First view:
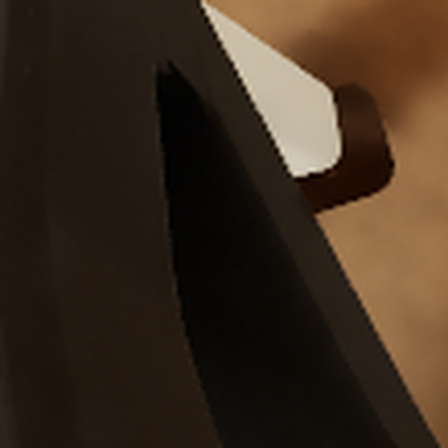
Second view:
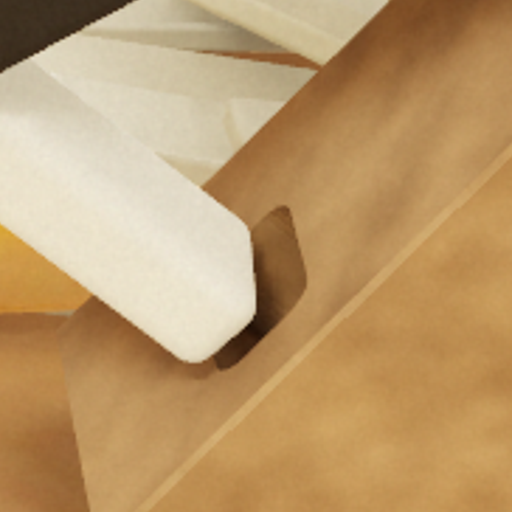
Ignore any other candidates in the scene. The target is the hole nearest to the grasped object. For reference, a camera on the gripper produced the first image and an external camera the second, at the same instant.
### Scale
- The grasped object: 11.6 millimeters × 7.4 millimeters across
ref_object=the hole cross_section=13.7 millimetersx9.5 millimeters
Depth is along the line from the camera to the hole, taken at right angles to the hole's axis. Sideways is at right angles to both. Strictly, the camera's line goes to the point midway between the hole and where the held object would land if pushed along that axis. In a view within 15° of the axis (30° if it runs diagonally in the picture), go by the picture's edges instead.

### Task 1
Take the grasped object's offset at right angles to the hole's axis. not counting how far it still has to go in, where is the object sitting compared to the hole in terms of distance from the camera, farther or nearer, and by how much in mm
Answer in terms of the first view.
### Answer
farther, 2.1 mm
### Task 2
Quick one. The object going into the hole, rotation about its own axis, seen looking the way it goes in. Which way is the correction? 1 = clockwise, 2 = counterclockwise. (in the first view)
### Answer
2
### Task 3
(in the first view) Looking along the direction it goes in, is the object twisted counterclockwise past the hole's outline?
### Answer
No.
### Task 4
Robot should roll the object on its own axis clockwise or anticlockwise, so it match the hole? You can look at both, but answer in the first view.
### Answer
anticlockwise
